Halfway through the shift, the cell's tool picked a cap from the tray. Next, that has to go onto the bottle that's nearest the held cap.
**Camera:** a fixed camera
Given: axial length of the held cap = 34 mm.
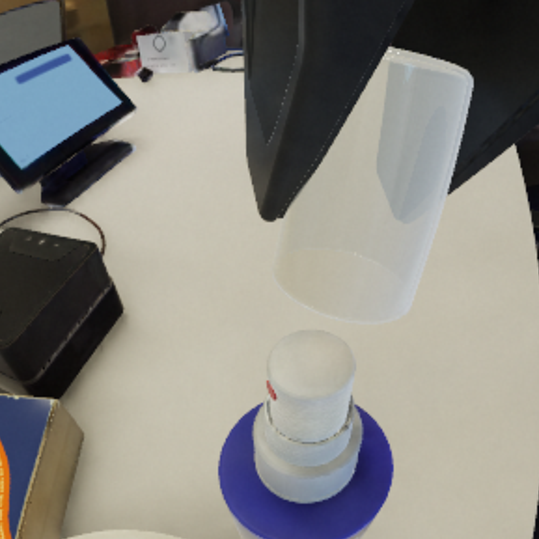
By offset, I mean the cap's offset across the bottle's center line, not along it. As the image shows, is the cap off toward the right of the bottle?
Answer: Yes
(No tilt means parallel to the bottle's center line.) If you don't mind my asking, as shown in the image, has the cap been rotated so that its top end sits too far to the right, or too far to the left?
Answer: Its top end sits 11° too far to the right.
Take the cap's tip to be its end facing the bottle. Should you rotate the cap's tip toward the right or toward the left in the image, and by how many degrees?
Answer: Toward the right, 11°
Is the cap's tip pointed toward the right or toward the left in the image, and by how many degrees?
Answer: Toward the left, 11°
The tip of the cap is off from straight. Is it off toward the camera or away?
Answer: toward
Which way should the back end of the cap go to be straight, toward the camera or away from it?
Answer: Toward the camera, by 14°.
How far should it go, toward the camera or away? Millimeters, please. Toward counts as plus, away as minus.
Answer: -1 mm
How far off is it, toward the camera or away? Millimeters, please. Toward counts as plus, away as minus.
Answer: +1 mm
